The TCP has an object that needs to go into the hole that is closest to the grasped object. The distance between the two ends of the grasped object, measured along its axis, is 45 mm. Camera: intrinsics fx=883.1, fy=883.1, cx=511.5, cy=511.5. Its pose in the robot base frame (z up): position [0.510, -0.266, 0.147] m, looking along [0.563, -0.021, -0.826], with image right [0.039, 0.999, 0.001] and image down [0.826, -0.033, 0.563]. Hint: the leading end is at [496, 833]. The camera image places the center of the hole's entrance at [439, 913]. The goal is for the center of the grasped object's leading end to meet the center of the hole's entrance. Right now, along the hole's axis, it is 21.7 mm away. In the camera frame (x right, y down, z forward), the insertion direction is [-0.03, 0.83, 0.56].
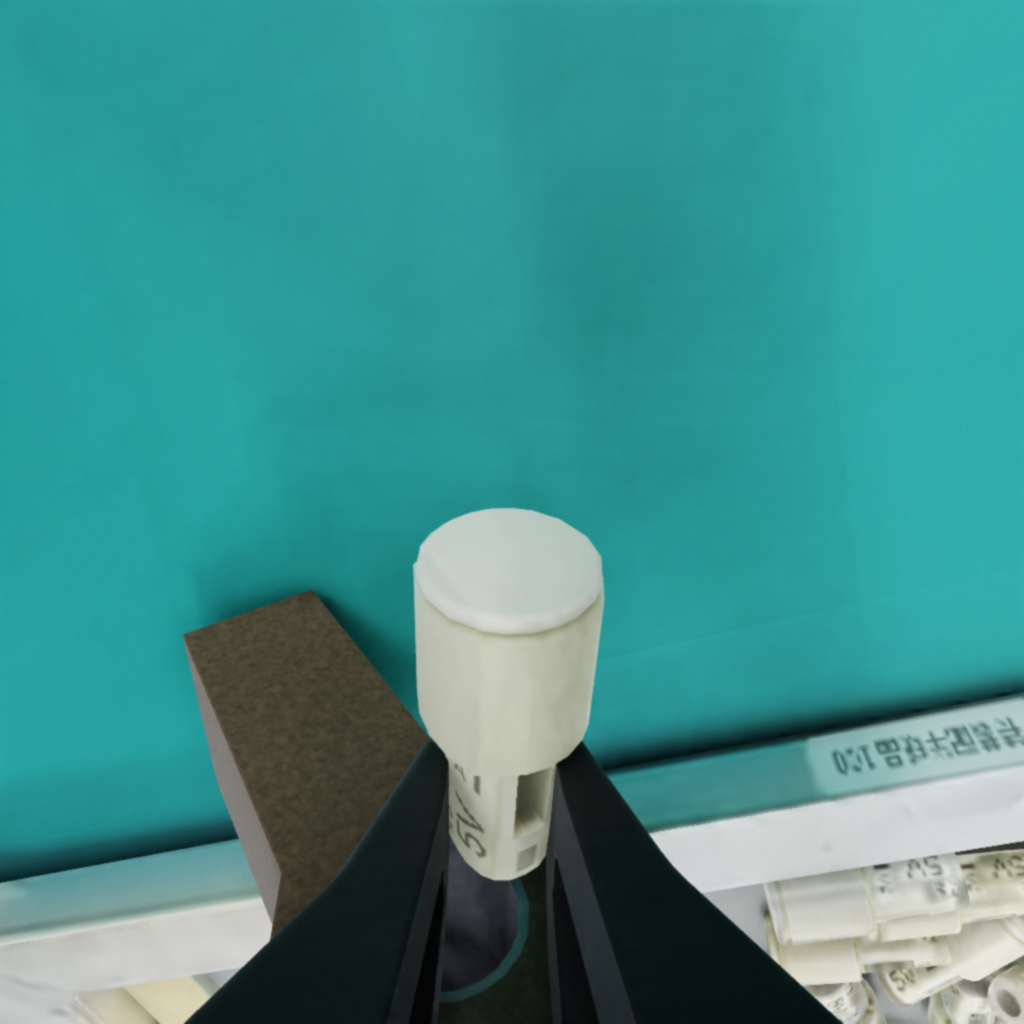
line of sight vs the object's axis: 36°
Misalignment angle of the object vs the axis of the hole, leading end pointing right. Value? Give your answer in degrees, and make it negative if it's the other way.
0
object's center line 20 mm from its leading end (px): [501, 725]
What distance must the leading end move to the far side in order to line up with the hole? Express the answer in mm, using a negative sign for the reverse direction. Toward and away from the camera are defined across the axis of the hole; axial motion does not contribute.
2
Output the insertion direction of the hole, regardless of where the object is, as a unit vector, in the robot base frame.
[1.00, -0.07, 0.00]
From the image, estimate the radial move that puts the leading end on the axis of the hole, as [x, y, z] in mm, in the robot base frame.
[-0.6, -7.8, -2.0]
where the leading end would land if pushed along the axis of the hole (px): [492, 927]
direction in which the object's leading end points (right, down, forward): [-0.04, 0.83, 0.56]
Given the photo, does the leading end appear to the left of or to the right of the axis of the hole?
right
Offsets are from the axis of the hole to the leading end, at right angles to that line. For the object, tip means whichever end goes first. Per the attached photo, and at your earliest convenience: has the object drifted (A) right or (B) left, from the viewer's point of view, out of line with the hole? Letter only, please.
A
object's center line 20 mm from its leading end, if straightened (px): [501, 725]
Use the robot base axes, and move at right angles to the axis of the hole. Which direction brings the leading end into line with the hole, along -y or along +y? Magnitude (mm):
8 mm -y
